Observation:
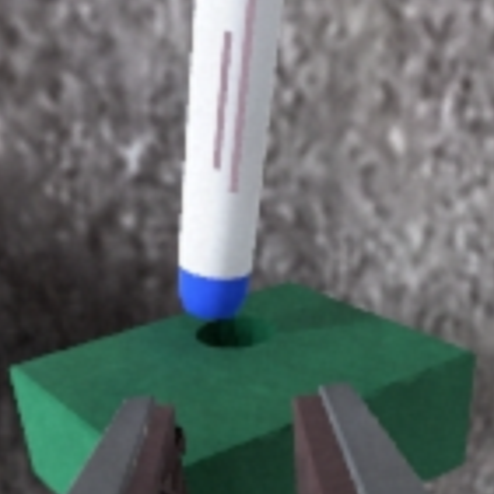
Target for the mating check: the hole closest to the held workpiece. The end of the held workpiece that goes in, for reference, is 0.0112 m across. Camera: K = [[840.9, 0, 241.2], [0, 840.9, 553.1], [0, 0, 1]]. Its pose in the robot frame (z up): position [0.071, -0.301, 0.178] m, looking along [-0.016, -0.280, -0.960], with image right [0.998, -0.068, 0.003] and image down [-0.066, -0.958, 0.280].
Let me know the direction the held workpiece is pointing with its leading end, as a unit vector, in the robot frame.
[-0.17, -0.92, -0.36]

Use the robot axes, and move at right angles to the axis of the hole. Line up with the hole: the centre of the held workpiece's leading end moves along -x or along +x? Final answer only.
+x

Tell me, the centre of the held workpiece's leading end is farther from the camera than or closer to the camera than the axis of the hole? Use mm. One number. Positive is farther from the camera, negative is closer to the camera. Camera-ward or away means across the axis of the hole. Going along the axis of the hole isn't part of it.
-1.0

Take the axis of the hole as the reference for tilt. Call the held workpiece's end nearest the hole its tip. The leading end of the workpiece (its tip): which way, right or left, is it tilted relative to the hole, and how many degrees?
Left, 10°

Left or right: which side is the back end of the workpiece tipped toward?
Right

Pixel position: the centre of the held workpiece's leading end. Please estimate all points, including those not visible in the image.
x=210, y=318

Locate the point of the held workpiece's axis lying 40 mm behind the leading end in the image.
x=236, y=32

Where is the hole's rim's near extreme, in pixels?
x=237, y=348

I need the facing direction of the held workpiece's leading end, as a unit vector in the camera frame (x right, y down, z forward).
[-0.11, 0.79, 0.60]

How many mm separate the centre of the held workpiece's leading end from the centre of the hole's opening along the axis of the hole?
2.9 mm

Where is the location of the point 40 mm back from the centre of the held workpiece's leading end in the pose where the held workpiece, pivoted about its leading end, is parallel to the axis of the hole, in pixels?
x=185, y=30

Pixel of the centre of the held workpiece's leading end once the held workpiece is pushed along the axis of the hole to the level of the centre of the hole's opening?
x=211, y=336
